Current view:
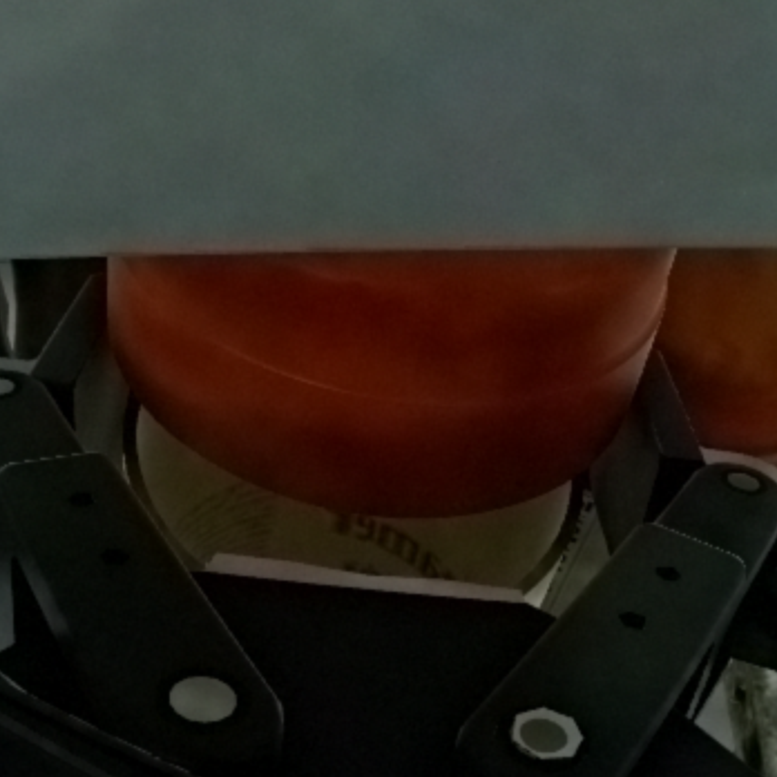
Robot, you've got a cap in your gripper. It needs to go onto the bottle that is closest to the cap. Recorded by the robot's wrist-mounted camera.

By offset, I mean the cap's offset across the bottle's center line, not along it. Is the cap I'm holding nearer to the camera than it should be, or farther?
It's farther than it should be.

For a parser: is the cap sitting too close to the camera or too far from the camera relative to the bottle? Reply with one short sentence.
It is too far from the camera.

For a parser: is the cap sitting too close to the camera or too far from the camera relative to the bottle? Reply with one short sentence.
It is too far from the camera.

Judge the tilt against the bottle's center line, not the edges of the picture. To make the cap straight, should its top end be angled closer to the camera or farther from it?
It should be angled closer to the camera.

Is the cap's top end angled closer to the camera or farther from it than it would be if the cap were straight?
It's angled farther from the camera.
